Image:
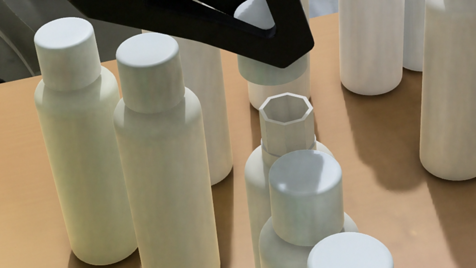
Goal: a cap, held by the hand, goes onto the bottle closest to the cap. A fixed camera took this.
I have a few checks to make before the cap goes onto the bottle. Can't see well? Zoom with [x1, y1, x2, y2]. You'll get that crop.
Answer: [180, 0, 380, 200]
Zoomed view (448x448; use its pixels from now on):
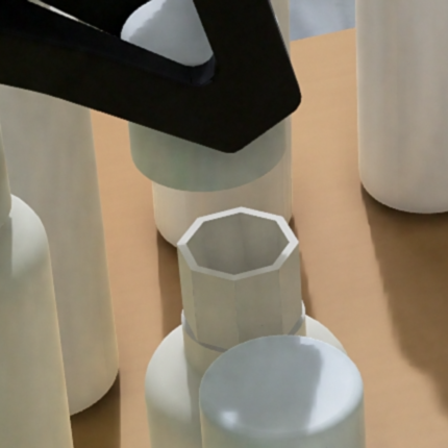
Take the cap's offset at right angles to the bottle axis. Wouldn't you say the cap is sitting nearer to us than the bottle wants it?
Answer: No
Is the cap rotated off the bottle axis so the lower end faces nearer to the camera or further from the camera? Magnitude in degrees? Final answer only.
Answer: 0°
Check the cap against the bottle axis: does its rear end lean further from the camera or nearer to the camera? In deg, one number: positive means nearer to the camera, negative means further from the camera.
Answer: 0
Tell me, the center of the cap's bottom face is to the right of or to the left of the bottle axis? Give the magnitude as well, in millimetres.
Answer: 3.5 mm left
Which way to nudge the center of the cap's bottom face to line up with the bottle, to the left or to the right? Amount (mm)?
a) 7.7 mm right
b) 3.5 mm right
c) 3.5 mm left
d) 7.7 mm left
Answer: b
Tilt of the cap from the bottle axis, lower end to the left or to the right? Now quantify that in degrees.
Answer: 0°
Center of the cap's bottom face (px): [208, 148]
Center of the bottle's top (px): [237, 243]
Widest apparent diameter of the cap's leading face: 156 px
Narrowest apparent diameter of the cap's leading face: 87 px
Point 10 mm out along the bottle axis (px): [234, 193]
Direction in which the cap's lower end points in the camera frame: [0.09, 0.78, 0.62]
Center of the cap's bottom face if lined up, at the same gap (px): [231, 157]
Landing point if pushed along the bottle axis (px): [216, 233]
